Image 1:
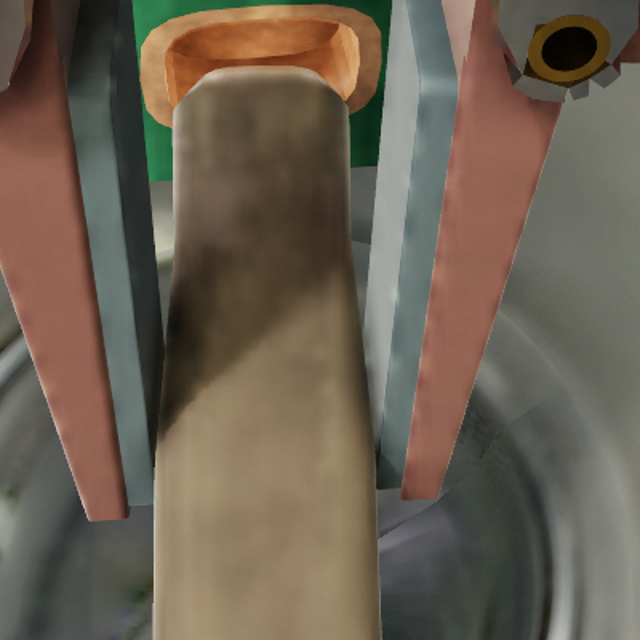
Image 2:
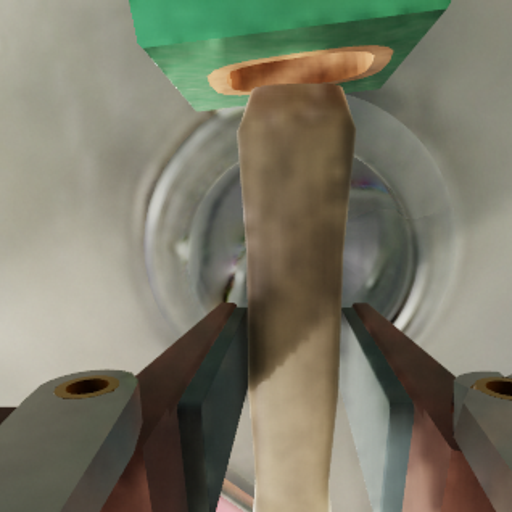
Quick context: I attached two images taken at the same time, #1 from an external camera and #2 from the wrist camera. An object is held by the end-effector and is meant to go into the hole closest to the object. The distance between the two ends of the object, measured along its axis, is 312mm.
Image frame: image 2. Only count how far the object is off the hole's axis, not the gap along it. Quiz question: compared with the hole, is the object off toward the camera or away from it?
Away from it

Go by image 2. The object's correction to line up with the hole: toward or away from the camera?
Toward

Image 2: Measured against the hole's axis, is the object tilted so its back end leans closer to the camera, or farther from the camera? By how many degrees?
Closer, 4°

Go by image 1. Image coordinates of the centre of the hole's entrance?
(264, 71)

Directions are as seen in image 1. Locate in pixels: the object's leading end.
(262, 92)

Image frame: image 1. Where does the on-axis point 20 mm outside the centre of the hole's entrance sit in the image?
(282, 165)

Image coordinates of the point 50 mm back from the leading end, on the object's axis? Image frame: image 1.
(266, 355)

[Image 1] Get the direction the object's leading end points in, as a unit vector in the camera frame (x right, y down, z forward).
[-0.14, -0.64, 0.75]

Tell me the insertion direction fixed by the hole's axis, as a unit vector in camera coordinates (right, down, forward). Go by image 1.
[-0.25, -0.68, 0.69]

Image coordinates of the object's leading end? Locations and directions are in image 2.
(297, 87)

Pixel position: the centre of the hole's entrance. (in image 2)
(298, 73)

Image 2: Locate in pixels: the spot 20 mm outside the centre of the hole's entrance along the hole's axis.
(308, 186)

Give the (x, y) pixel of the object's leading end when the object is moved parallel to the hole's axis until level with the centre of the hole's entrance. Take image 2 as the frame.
(296, 77)

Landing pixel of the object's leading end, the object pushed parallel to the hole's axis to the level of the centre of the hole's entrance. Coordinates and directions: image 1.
(261, 86)
